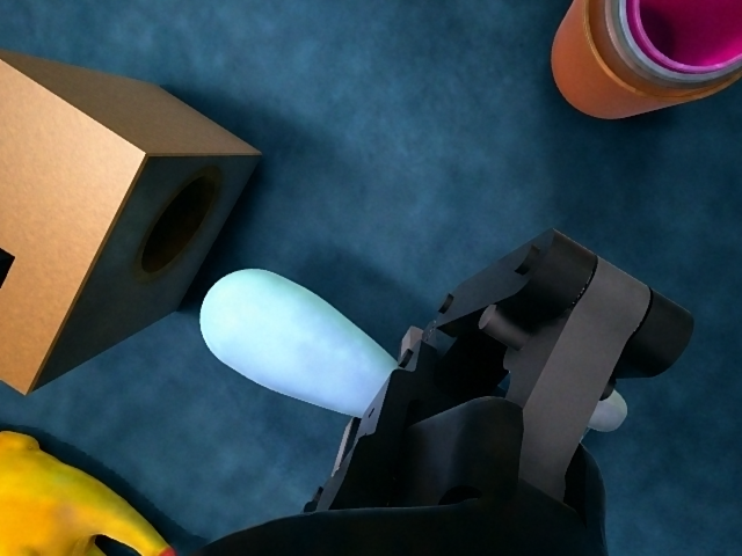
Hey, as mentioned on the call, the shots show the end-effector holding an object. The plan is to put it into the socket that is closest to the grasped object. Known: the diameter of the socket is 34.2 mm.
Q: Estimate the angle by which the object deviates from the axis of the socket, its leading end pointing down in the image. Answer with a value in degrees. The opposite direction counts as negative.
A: 4
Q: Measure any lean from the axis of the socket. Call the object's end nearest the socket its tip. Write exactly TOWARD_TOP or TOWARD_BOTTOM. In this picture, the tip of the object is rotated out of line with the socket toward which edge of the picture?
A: TOWARD_BOTTOM
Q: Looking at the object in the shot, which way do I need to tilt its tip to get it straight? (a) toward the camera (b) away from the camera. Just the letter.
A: b
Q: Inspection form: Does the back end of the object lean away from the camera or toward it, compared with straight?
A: The back end leans 7° away from the camera.
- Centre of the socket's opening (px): (180, 224)
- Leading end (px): (207, 294)
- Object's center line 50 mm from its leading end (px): (353, 374)
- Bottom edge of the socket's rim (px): (146, 272)
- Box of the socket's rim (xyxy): [141, 175, 214, 273]
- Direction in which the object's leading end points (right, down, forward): [-0.86, -0.49, -0.12]
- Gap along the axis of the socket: 18.2 mm
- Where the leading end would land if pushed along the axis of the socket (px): (155, 261)
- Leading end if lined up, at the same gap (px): (231, 257)
